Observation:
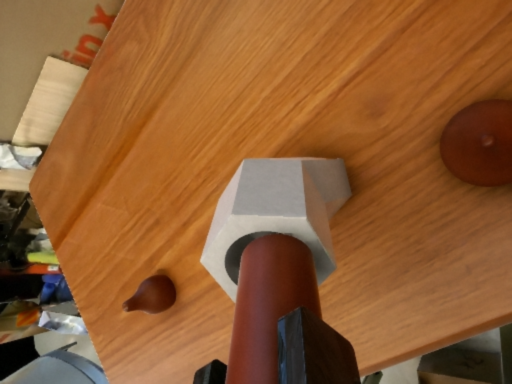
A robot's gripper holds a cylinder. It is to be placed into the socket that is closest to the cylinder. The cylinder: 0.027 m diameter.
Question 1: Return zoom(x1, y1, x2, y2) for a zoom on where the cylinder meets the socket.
zoom(120, 94, 410, 384)
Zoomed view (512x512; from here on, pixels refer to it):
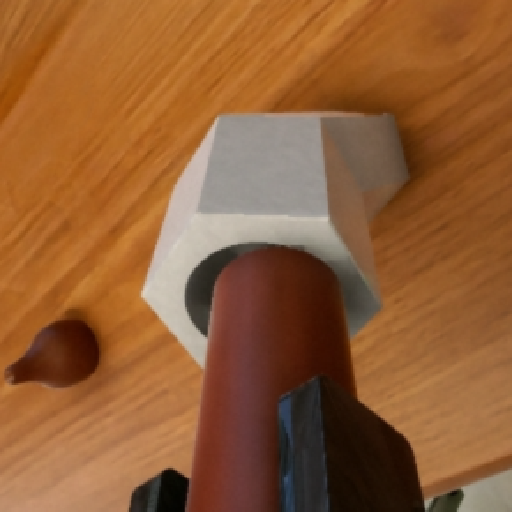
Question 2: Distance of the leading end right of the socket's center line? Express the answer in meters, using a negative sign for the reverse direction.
0.004
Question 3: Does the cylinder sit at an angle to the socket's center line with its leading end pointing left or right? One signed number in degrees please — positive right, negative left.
-1
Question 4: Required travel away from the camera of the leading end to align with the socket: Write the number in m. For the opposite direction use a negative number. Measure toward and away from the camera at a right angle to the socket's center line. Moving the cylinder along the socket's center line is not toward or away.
0.003
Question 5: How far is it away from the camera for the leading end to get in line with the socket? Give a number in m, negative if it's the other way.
0.003
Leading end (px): x=277, y=297
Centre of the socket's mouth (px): x=260, y=303
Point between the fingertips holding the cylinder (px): x=267, y=460
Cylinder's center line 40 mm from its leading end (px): x=279, y=477
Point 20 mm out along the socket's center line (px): x=255, y=378
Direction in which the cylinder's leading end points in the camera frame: [0.05, -0.51, 0.86]
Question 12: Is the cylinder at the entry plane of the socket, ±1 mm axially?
Yes
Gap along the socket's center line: 0.001 m
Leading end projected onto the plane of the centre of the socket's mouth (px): x=277, y=294
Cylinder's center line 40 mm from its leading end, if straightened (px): x=272, y=477
